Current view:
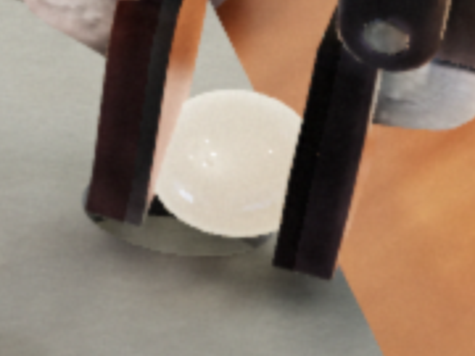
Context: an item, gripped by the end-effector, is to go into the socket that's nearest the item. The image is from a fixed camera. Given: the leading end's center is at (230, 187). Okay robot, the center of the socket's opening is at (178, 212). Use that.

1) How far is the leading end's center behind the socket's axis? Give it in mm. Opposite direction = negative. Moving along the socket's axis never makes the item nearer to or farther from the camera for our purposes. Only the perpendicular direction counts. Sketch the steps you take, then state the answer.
Leading end at (230, 187), socket at (178, 212)
Gap along the axis ≈ 5.3 mm
Pushed straight in, it lands at (223, 229)
Its miss has a component of 9.8 px toward the viewer
Scale that way ≈ 3.78 px/mm
Offset = 9.8 / 3.78 = 2.6 mm
Answer: -2.6
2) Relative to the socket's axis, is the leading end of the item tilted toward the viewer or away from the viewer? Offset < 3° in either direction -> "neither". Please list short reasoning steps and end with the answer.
If it were straight, the item would be seen about 65° from end-on
It's seen about 43° from end-on
Its back end leans 65 - 43 = 22° toward the viewer, so its leading end points away from the viewer
Answer: Away
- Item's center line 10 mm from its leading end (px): (240, 128)
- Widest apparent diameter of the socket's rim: 196 px
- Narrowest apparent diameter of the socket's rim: 83 px
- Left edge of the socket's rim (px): (81, 195)
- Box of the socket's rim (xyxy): [81, 168, 275, 256]
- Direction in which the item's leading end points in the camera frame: [-0.15, 0.70, 0.70]
